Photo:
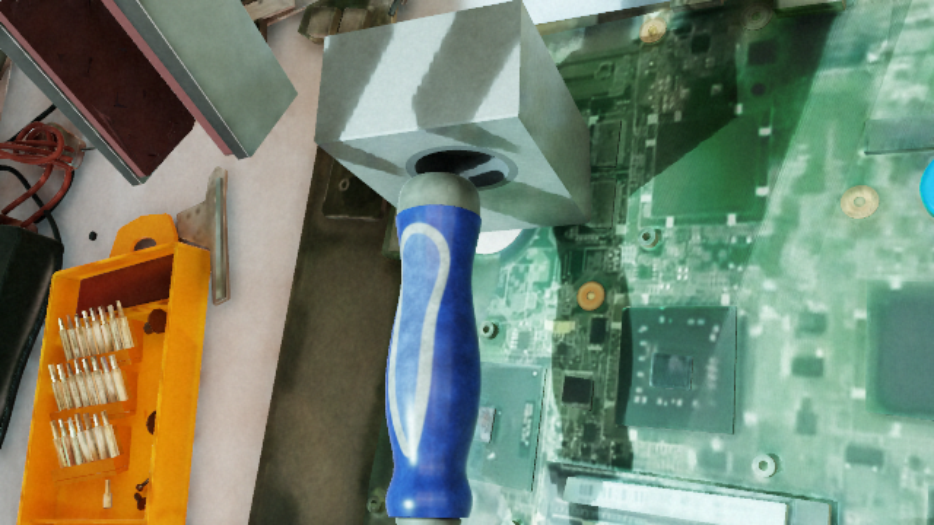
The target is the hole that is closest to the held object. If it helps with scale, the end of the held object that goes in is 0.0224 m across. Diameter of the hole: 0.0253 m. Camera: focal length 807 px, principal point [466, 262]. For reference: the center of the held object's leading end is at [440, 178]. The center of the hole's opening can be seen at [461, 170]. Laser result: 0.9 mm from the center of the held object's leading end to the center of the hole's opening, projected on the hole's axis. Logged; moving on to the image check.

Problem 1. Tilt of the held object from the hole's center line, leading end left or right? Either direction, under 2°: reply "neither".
neither
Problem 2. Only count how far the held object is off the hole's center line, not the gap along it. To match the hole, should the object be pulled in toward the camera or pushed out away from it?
Pulled in
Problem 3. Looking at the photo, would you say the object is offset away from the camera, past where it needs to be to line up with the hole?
Yes
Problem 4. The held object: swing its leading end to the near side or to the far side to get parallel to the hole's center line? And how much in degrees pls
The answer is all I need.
Near side, 0.4°
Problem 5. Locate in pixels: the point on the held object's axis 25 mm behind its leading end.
[437, 265]
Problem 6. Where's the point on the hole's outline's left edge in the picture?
[414, 167]
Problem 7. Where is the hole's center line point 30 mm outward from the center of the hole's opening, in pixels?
[456, 276]
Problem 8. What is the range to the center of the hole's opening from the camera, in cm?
21.9 cm
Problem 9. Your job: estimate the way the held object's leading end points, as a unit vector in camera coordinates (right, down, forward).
[0.02, -0.95, 0.30]
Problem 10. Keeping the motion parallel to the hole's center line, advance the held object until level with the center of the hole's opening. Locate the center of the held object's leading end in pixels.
[440, 175]
